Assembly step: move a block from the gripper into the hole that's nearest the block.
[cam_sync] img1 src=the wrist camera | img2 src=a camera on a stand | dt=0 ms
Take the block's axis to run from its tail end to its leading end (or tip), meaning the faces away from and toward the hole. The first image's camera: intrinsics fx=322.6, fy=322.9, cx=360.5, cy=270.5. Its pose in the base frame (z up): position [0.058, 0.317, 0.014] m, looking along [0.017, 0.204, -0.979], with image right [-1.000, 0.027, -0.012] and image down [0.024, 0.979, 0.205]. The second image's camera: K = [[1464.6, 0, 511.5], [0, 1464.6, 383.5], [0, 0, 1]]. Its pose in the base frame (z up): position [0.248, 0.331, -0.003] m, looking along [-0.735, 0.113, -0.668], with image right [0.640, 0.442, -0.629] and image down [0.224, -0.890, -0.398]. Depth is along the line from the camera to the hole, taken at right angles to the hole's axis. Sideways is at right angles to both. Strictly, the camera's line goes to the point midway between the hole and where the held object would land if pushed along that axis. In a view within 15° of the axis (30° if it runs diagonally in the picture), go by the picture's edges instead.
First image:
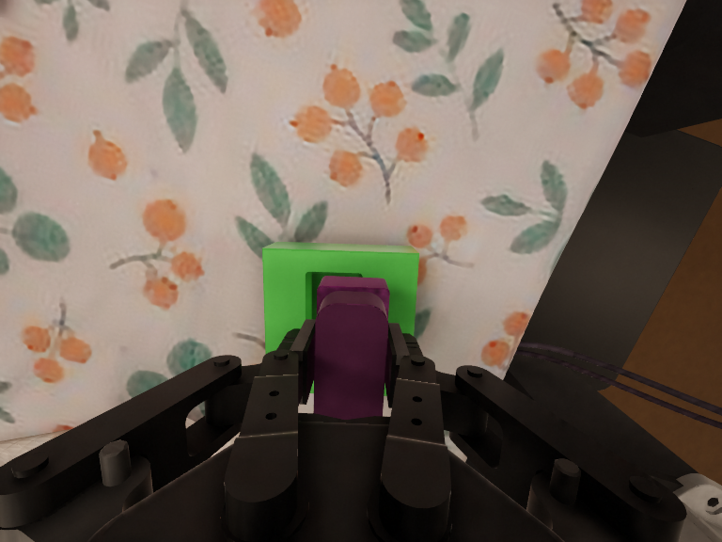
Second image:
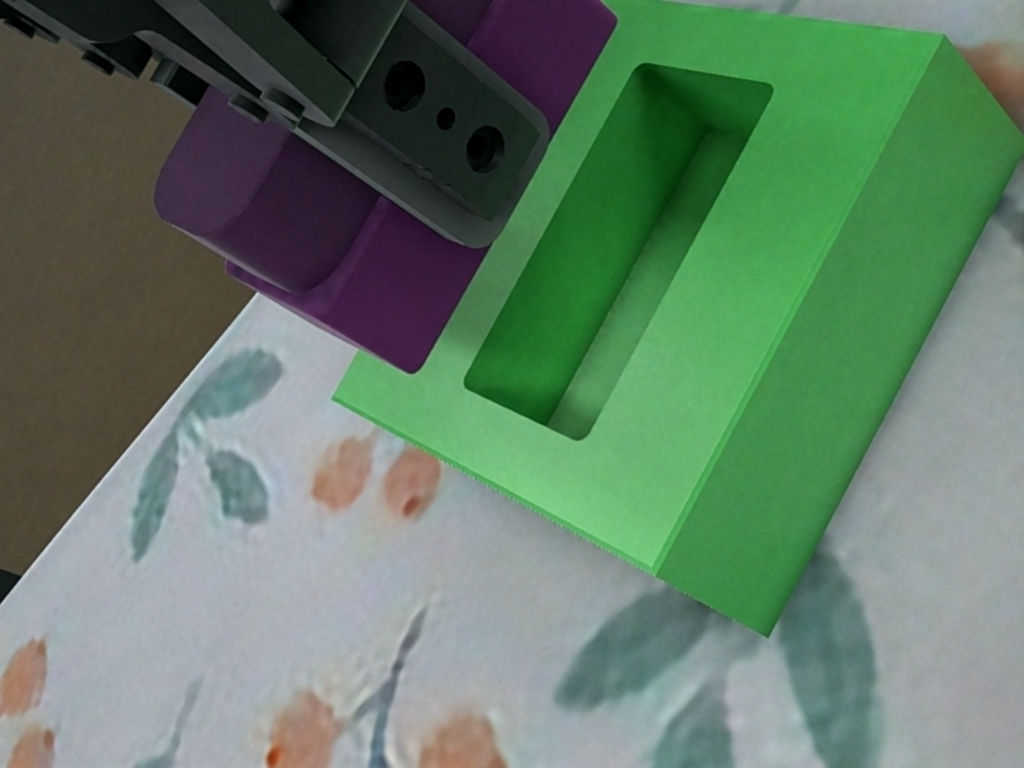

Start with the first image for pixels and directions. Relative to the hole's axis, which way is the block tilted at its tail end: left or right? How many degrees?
1° right

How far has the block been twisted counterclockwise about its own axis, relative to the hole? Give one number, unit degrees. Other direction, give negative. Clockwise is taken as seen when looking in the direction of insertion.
-1

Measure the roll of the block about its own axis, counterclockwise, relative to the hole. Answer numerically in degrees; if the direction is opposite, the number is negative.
-1

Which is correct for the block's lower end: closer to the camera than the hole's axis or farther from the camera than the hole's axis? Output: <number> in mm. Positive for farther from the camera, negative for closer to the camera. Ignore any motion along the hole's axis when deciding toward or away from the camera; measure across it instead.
-6

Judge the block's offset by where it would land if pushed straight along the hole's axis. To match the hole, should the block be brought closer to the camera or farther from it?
Farther

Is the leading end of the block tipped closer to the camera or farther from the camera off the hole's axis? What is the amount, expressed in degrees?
0°

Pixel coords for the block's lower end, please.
[351, 337]

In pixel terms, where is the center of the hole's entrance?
[333, 326]

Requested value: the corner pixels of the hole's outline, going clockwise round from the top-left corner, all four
[305, 271], [362, 273], [359, 377], [305, 375]

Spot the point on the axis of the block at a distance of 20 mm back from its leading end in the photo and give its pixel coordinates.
[350, 355]

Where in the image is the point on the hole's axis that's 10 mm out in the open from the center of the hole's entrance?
[331, 332]

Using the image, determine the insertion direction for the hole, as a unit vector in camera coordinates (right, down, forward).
[0.01, -0.20, 0.98]

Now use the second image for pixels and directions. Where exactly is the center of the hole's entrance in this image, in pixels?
[612, 241]

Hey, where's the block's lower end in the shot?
[461, 177]

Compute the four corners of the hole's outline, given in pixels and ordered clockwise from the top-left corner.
[638, 61], [778, 84], [583, 444], [459, 386]

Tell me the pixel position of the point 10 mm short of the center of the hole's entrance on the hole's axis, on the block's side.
[575, 212]

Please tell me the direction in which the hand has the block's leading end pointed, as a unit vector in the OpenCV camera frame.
[0.64, 0.41, 0.65]

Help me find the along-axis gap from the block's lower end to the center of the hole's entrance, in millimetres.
24

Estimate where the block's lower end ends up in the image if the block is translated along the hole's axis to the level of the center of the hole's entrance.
[555, 248]

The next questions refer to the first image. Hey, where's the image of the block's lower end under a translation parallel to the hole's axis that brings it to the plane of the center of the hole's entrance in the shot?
[353, 320]
